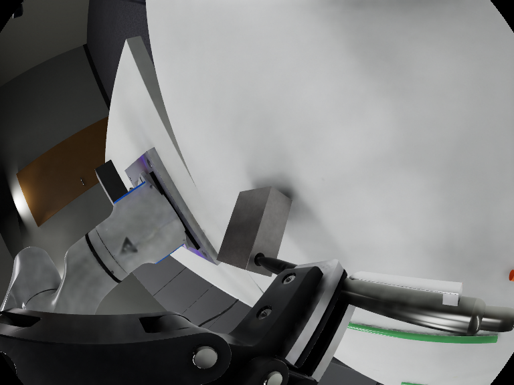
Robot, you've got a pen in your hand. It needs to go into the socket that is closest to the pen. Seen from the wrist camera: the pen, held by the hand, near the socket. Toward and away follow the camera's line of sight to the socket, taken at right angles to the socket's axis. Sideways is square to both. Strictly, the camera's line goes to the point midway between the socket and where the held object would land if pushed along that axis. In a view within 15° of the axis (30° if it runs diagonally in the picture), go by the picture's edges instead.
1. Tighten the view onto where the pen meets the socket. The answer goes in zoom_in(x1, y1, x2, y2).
zoom_in(210, 230, 310, 330)
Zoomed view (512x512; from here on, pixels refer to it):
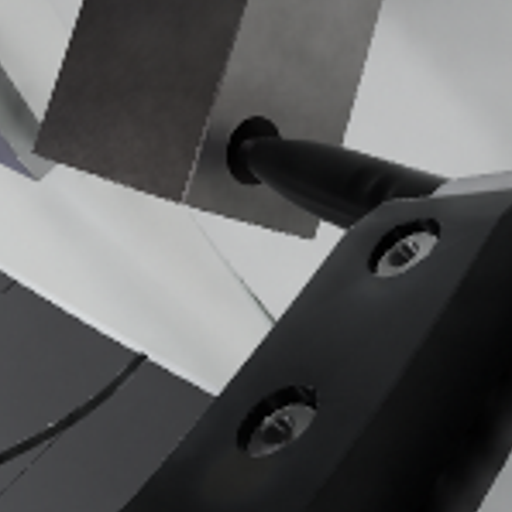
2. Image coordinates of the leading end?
(249, 151)
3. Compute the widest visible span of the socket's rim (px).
70
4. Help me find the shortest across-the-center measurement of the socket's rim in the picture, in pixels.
54
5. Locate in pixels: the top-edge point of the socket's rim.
(262, 116)
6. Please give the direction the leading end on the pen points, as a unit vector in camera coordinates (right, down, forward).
[-0.37, 0.15, 0.92]
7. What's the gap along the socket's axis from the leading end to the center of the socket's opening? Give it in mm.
1 mm
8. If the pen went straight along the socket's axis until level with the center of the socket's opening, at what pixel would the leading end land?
(243, 150)
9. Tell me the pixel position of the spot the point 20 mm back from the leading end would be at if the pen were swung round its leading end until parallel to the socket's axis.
(358, 175)
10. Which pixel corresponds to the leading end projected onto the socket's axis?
(260, 152)
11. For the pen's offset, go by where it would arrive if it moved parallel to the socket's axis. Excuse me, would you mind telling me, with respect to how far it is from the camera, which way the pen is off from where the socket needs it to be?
Too near the camera
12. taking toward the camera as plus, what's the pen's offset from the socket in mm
+2 mm
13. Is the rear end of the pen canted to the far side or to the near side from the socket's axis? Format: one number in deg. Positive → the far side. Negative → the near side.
-17
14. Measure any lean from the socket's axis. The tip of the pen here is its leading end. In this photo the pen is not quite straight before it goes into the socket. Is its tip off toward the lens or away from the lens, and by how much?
Away from the lens, 17°
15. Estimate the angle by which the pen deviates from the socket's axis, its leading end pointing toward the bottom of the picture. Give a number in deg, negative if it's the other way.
-4
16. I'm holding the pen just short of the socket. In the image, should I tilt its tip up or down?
Down
